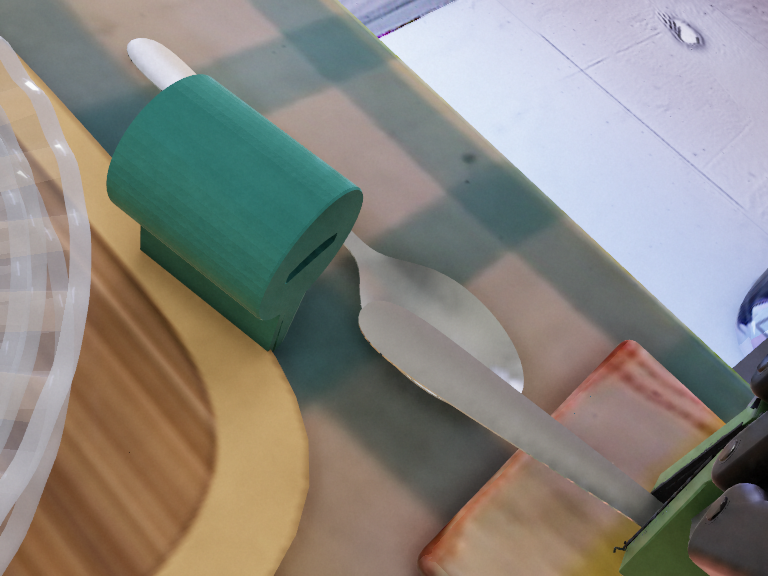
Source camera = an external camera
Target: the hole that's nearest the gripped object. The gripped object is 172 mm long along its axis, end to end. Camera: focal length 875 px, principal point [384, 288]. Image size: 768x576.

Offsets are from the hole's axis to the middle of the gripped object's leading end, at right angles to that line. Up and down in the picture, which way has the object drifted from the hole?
Down
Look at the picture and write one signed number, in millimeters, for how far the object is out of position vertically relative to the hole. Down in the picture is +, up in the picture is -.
+2 mm
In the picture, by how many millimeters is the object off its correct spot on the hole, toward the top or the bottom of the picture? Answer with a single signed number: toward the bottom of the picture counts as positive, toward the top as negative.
+2 mm
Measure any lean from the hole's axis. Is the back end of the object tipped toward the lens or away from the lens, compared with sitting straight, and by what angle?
Toward the lens, 2°
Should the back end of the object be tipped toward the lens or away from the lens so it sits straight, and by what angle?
Away from the lens, 2°
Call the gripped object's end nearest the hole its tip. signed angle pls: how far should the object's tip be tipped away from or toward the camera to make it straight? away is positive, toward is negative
-2°
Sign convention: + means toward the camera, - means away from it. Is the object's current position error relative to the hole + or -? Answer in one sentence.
The error is +.
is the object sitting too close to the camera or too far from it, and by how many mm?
too close to the camera, 3 mm
